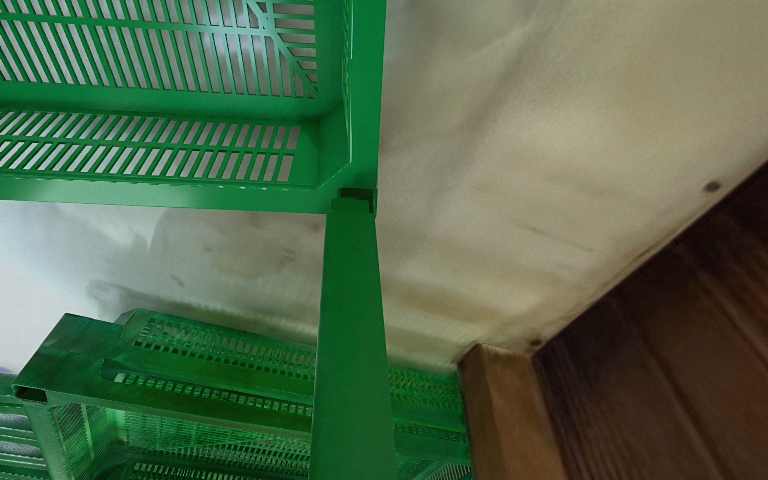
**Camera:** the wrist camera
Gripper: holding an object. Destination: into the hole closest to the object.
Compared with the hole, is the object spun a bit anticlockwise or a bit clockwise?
clockwise
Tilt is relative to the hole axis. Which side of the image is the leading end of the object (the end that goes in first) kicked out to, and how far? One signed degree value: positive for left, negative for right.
3.8°
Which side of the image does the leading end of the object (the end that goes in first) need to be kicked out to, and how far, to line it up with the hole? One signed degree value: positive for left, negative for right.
-3.8°
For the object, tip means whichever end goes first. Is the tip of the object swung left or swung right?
It's swung left.
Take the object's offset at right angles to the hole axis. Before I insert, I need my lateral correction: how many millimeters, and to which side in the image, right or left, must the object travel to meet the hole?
2.8 mm, right
